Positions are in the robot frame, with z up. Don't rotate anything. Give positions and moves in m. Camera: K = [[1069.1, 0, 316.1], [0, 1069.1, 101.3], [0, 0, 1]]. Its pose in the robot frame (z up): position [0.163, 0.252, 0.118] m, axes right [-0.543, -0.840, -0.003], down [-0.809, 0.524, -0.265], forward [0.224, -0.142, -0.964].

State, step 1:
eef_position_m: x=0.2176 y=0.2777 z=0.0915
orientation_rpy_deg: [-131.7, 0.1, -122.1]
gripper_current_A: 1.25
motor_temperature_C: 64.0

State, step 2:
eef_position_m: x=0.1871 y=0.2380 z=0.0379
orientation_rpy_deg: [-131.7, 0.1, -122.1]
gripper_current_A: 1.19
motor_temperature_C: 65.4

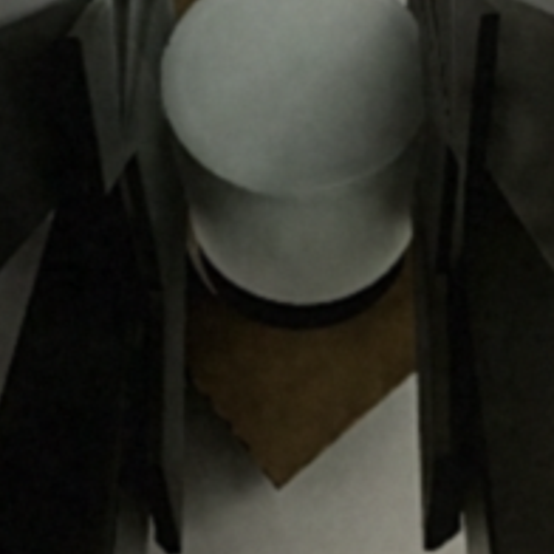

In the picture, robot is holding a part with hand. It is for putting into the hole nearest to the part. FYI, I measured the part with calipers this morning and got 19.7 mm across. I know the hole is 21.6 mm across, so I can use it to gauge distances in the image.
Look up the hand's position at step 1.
x=0.2176 y=0.2777 z=0.0915

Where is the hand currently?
x=0.1871 y=0.2380 z=0.0379

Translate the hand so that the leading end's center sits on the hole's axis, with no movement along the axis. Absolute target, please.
x=0.1872 y=0.2385 z=0.0379
